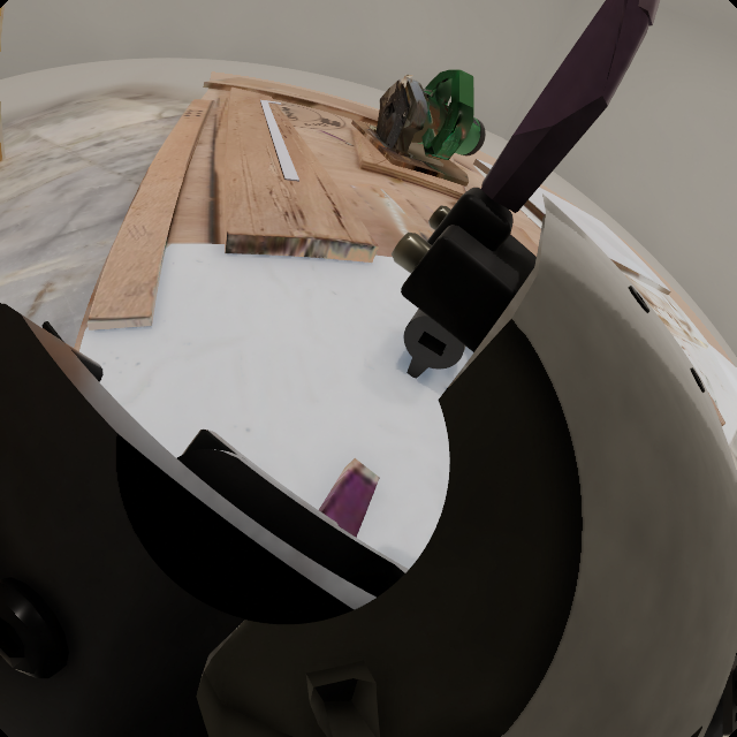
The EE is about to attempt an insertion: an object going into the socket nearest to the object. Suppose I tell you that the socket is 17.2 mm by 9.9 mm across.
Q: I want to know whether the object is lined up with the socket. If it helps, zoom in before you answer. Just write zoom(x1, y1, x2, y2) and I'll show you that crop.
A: zoom(290, 280, 550, 540)
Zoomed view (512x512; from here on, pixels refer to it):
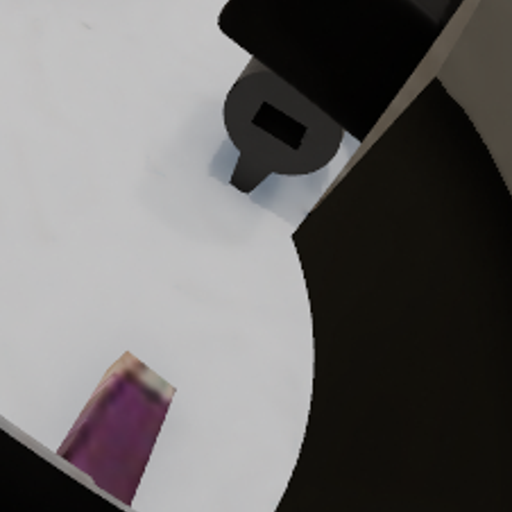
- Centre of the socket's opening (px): (280, 126)
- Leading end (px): (141, 377)
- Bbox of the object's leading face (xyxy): [107, 349, 177, 404]
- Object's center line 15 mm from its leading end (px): (117, 426)
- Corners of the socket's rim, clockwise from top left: (264, 100), (311, 130), (296, 150), (250, 122)
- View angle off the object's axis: 49 deg
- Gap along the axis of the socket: 98.8 mm
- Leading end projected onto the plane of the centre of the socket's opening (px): (276, 132)
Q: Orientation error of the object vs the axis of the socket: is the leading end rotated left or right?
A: Left
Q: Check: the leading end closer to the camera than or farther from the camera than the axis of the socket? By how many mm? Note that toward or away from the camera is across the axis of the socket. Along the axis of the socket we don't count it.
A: 3.1 mm farther
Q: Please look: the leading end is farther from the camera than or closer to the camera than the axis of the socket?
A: Farther
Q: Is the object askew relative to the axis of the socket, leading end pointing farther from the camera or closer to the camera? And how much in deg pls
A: 12 deg farther
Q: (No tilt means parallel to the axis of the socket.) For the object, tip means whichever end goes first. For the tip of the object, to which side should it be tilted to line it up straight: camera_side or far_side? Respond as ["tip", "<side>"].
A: ["tip", "camera_side"]
